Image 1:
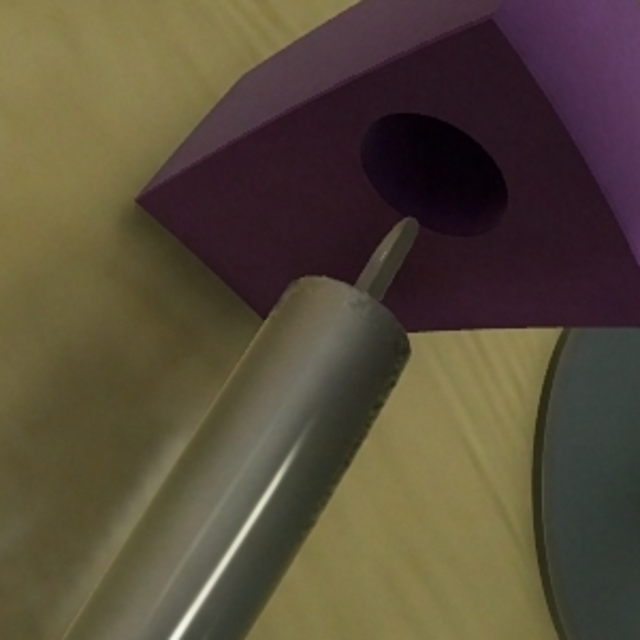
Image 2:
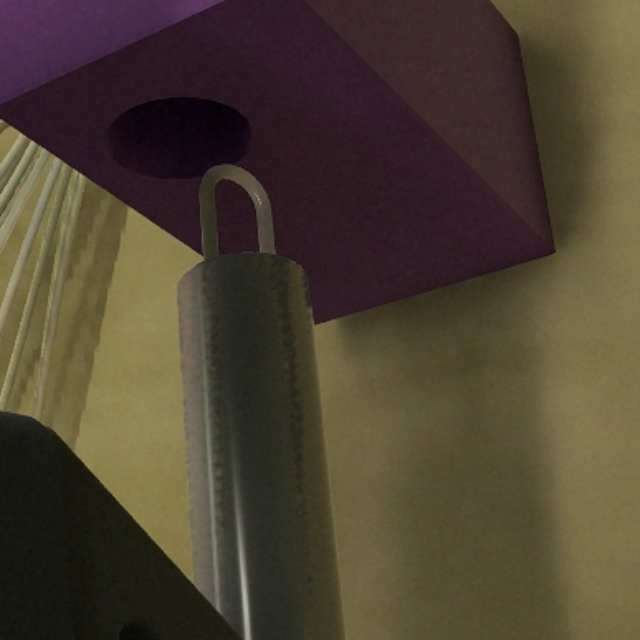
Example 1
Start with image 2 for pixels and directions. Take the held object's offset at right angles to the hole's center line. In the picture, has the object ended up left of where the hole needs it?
No

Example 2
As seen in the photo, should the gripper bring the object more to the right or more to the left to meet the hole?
It should bring it more to the left.

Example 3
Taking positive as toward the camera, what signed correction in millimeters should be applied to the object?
+3.5 mm

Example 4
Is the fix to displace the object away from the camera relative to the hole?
No
